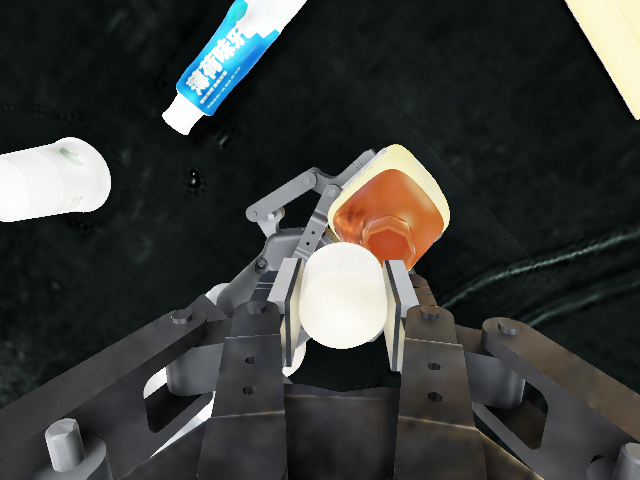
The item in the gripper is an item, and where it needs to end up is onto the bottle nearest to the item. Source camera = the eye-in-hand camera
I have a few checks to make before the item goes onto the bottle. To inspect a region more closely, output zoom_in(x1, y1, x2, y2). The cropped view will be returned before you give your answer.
zoom_in(260, 190, 440, 370)
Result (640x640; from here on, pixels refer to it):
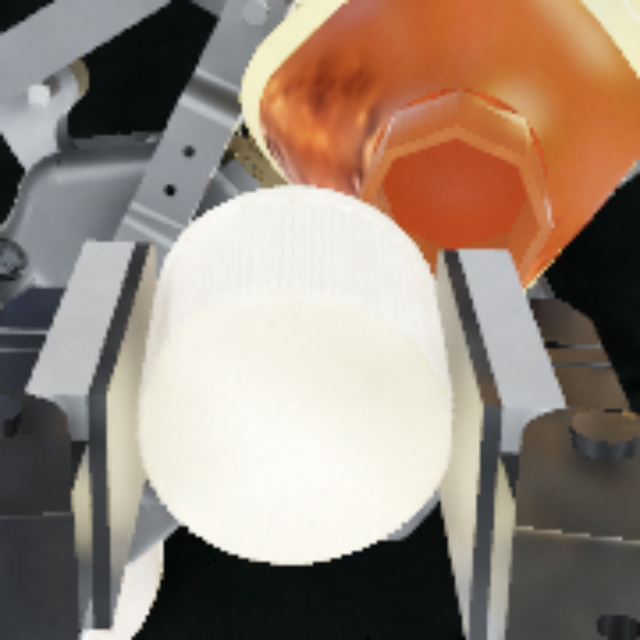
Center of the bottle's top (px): [452, 222]
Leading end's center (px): [297, 315]
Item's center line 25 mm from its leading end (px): [295, 434]
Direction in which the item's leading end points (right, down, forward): [0.06, -0.36, 0.93]
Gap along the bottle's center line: 31.1 mm
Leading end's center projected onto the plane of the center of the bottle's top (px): [326, 229]
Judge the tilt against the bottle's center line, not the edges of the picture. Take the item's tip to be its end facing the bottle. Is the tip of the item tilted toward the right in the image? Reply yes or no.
no
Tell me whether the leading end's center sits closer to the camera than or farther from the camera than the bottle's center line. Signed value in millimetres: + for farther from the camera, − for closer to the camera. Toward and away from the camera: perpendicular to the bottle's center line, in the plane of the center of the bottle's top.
4.3
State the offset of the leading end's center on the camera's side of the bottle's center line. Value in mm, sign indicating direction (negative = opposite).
-4.3
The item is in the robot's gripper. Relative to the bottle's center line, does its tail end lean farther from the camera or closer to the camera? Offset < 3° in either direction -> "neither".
Farther
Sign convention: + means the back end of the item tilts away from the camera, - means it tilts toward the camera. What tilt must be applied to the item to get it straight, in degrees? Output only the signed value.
-4
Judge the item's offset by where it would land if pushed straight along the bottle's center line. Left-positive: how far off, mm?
15.2 mm
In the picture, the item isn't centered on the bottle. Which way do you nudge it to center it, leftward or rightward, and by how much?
Rightward, 15.2 mm
